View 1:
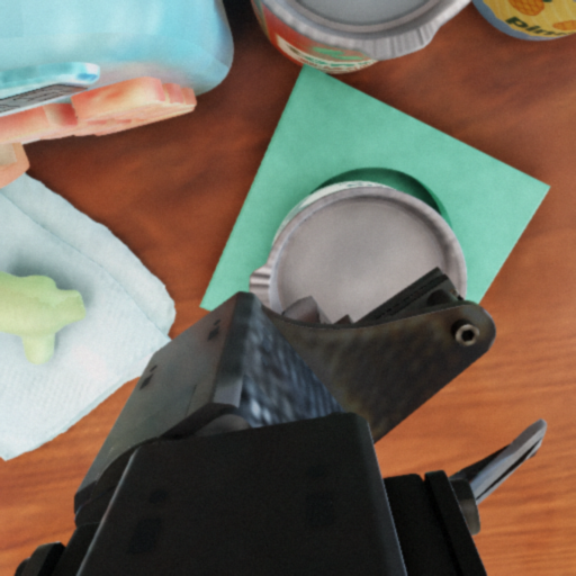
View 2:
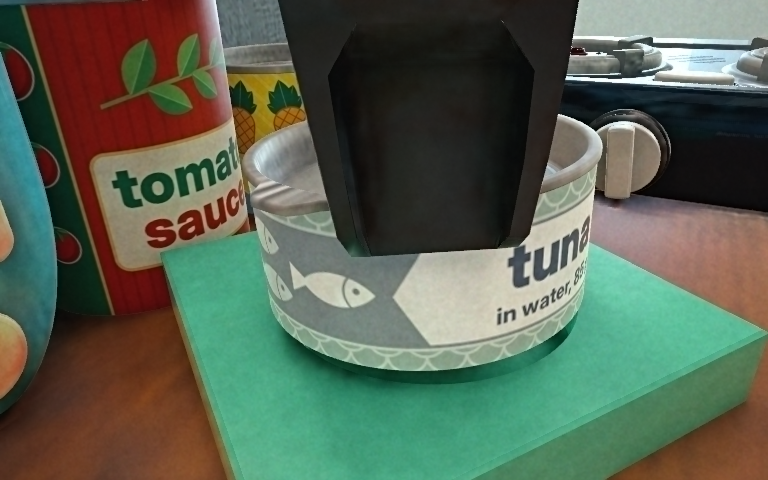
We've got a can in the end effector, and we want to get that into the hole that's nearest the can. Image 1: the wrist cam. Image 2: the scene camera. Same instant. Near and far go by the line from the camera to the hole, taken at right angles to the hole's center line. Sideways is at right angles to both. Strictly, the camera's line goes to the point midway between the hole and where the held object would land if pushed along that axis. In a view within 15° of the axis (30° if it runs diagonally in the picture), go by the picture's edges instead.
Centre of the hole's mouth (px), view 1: (368, 254)
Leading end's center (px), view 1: (354, 267)
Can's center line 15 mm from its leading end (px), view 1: (359, 278)
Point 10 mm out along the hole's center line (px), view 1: (373, 261)
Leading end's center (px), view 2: (422, 274)
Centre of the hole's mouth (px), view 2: (426, 286)
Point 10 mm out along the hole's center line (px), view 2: (427, 248)
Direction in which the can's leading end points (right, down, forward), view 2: [0.07, 0.90, 0.43]
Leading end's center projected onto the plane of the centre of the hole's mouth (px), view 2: (422, 303)
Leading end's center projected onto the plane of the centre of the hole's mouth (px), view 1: (352, 262)
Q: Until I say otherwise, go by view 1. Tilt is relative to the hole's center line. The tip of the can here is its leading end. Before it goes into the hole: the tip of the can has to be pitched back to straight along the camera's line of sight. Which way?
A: Toward the lens
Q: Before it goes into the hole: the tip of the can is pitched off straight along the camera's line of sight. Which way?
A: Away from the lens
